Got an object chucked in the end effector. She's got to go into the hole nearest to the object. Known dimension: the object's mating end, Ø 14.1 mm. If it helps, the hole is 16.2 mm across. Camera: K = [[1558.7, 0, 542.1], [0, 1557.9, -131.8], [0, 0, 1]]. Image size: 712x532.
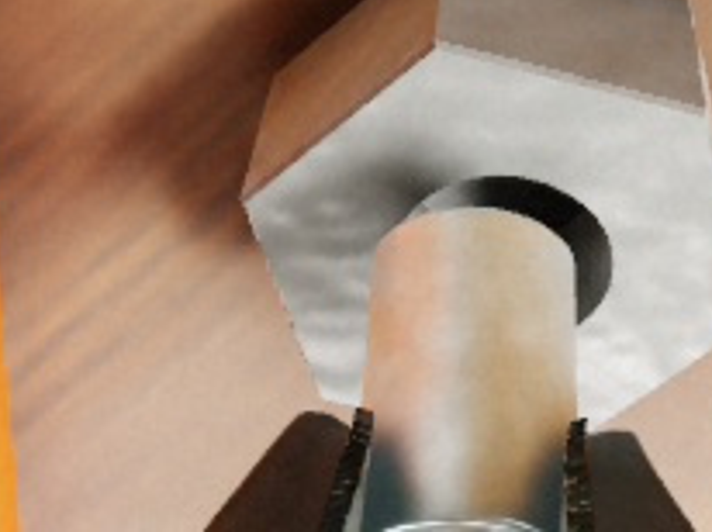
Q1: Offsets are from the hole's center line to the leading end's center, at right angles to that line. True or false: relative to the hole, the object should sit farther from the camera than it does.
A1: True
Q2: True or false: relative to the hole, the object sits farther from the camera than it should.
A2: False
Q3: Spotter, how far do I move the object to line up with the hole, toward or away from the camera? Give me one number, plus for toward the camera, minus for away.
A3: -4.6 mm
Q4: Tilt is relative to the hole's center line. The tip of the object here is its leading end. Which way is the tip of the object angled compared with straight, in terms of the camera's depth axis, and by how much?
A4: Toward the camera, 18°
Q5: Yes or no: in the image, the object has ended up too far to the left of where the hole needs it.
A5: Yes
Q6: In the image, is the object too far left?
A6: Yes
